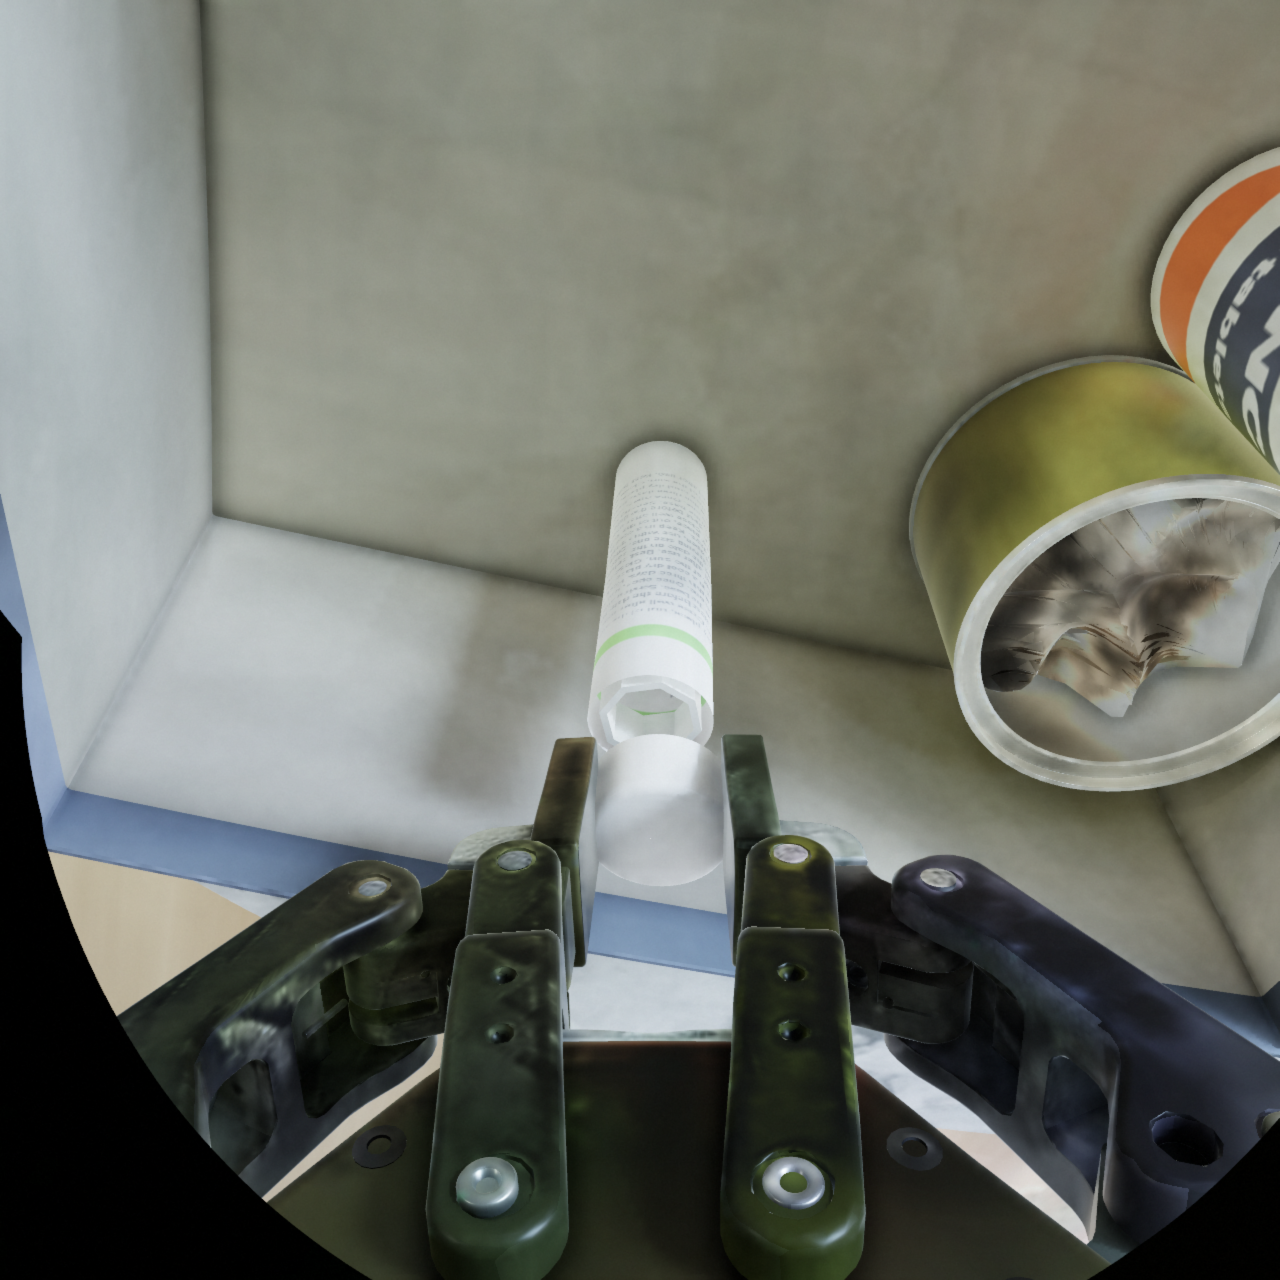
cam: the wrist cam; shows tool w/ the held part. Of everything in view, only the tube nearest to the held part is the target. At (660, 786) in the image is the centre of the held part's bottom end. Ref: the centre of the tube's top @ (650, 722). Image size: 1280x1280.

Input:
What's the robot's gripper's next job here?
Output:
Tilt the held part's back end 5 degrees to the far side, pivoting on its leading end. Shift the held part 2 mm left and 2 mm to the near side. Then push it straight on.
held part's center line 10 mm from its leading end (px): (659, 824)
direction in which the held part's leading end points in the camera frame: [0.04, -0.53, 0.85]
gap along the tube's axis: 15 mm
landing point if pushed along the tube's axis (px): (661, 729)
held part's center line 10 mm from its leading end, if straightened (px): (659, 827)
